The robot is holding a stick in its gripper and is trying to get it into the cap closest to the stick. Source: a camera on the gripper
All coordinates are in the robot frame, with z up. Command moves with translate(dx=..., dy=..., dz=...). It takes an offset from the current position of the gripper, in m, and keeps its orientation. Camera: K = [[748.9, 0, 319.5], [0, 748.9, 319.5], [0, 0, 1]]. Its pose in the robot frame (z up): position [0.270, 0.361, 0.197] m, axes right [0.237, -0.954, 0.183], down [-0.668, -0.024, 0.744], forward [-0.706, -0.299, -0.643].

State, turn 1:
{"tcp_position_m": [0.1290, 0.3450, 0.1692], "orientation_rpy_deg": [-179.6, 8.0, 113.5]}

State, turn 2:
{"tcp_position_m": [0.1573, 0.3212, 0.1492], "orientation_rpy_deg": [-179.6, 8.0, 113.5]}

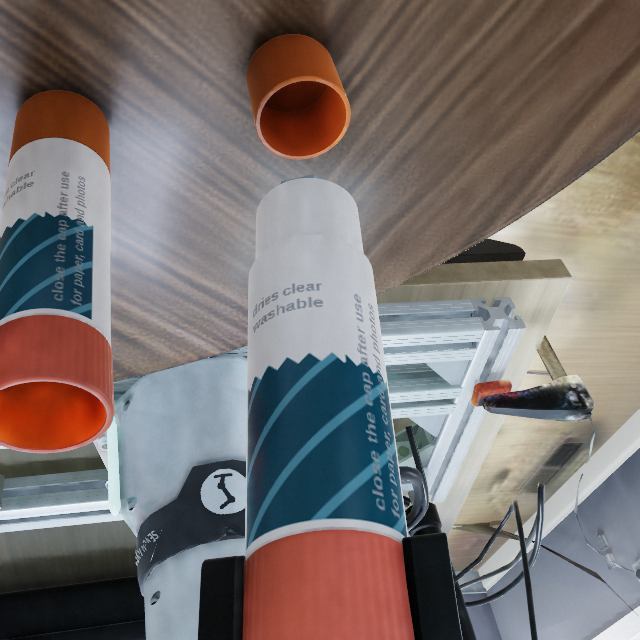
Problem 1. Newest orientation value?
[-179.6, 8.0, 113.5]
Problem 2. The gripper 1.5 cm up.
translate(dx=0.0000, dy=0.0000, dz=0.0150)
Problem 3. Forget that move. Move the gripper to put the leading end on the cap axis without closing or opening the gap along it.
translate(dx=-0.0031, dy=-0.0071, dz=0.0000)
